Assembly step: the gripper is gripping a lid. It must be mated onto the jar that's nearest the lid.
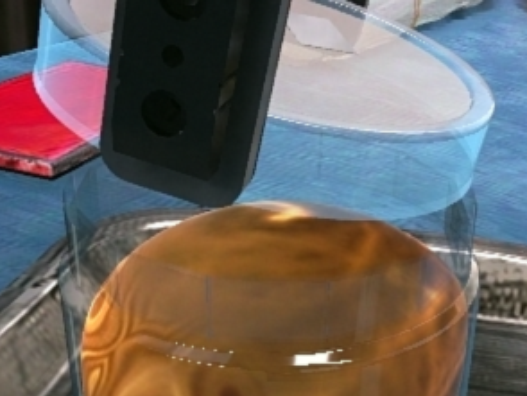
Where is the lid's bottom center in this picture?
(264, 112)

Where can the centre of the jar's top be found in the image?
(273, 192)

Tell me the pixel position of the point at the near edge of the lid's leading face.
(261, 208)

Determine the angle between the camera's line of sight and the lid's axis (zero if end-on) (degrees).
70

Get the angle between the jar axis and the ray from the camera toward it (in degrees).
67

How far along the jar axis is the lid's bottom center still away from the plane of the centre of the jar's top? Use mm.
14.2 mm

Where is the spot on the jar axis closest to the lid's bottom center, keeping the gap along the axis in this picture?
(273, 121)

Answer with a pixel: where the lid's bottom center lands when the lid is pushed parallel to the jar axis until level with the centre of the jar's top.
(264, 181)

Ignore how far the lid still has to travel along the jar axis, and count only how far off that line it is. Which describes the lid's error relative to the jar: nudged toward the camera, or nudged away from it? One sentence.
It's nudged away from the camera.

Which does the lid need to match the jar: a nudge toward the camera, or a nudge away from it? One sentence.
It needs a nudge toward the camera.

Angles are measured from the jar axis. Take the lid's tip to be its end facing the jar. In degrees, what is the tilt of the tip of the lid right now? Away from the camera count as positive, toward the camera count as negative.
+2°

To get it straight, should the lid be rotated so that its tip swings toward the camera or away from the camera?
Toward the camera

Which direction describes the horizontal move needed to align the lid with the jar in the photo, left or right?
Right

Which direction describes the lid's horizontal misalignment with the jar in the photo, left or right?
Left

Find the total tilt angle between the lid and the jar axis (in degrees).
12
